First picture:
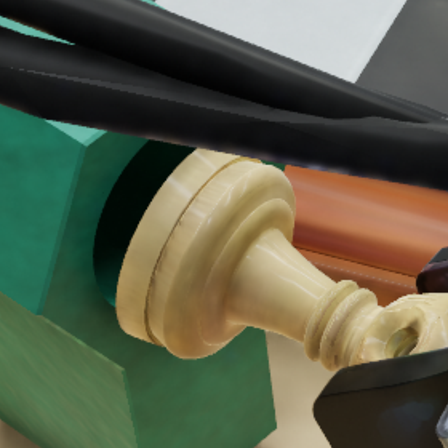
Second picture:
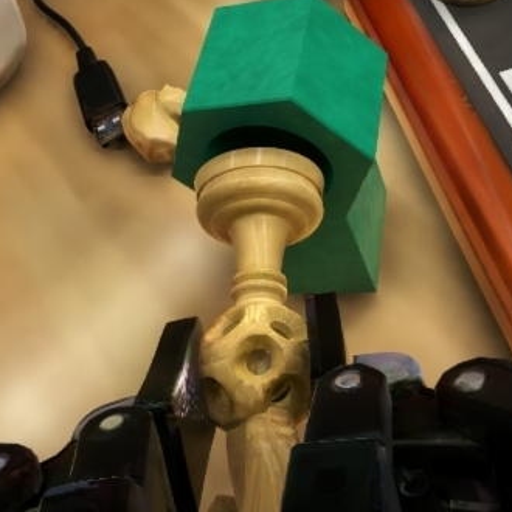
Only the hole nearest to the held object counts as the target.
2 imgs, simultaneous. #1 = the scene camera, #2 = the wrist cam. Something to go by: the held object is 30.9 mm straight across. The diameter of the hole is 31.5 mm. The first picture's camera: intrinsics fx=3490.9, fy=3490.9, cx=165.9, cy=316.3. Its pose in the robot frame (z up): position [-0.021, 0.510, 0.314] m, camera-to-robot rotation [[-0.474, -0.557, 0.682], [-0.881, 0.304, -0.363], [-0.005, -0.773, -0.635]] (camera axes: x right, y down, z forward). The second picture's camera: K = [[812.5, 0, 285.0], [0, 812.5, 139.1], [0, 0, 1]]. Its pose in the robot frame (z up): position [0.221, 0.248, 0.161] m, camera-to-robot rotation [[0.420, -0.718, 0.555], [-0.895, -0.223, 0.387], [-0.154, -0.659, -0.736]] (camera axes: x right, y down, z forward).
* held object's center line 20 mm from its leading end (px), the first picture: (298, 301)
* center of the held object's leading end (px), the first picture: (180, 237)
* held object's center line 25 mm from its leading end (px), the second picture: (260, 279)
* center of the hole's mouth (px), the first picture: (174, 212)
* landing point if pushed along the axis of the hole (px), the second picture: (261, 173)
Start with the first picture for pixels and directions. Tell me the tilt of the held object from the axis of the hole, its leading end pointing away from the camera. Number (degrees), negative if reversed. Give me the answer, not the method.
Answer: -12
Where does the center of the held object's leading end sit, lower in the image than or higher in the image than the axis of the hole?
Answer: lower
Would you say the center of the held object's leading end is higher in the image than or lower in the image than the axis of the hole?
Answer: lower
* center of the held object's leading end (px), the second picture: (259, 184)
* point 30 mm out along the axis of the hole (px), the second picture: (244, 277)
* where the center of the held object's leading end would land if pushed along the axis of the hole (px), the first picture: (164, 227)
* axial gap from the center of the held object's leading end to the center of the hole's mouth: 3 mm
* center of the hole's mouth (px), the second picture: (268, 169)
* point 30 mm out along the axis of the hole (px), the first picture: (327, 308)
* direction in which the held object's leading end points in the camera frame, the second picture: [-0.03, -0.81, 0.58]
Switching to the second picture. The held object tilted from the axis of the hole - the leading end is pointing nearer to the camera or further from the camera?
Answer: nearer
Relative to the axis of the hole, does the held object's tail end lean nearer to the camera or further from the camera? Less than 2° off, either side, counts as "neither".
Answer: further
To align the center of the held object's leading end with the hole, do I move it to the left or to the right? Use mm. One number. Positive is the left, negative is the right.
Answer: -1
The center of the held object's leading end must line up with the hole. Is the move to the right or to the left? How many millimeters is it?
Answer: 1 mm right
